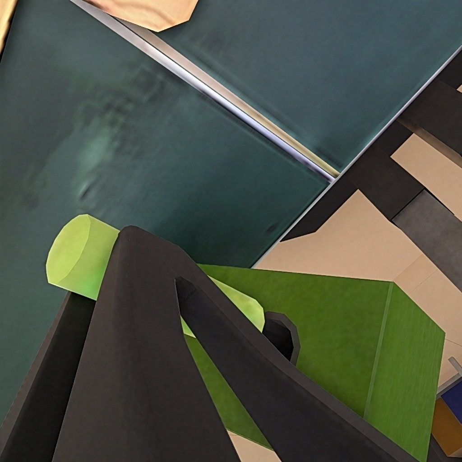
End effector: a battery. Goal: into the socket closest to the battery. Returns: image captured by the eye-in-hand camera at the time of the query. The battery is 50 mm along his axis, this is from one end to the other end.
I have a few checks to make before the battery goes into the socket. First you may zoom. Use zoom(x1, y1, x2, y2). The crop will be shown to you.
zoom(170, 240, 340, 410)
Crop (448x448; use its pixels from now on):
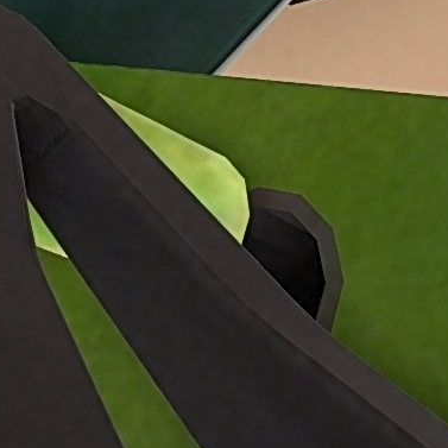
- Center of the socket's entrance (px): (251, 288)
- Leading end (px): (198, 227)
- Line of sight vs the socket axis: 37°
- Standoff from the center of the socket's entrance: 11.1 mm
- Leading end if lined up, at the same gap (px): (186, 258)
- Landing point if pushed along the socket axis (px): (263, 258)
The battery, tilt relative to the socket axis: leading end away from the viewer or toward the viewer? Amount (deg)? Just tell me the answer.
Toward, 5°
